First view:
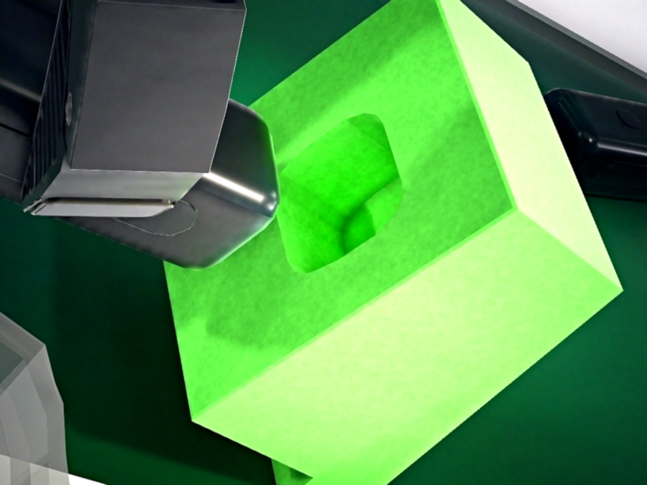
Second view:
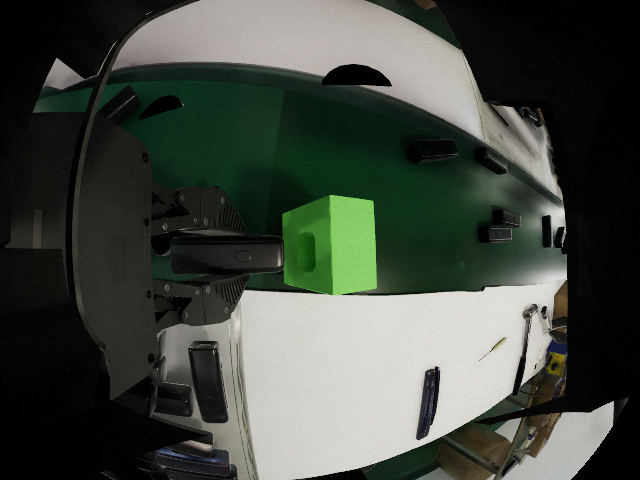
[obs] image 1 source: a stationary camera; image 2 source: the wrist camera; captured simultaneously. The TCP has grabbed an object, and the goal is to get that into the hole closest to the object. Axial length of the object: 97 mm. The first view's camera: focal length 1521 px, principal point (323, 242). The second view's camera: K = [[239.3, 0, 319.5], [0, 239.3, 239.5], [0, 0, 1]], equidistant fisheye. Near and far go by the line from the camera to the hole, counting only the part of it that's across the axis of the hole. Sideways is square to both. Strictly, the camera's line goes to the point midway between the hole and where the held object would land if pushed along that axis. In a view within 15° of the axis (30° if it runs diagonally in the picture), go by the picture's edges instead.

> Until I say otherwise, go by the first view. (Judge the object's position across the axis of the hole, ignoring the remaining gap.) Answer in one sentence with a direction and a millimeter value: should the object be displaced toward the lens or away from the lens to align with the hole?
It should be displaced 7.7 mm toward the lens.
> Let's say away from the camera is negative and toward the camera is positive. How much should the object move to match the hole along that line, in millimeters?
+7.7 mm
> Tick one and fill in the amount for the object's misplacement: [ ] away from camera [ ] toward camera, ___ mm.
Away from camera, 7.7 mm
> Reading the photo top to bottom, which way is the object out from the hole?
Toward the bottom
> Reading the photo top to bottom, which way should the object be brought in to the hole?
Toward the top
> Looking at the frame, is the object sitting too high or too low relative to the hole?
Too low
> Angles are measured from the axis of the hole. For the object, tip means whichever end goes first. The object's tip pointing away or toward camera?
toward
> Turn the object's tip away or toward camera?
away
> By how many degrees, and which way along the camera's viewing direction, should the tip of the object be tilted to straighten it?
4.2° away from the camera
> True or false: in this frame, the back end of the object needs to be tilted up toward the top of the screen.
True
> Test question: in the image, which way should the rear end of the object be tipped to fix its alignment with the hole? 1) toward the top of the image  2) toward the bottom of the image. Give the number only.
1
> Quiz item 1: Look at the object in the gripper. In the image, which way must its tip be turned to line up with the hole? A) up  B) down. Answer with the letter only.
B
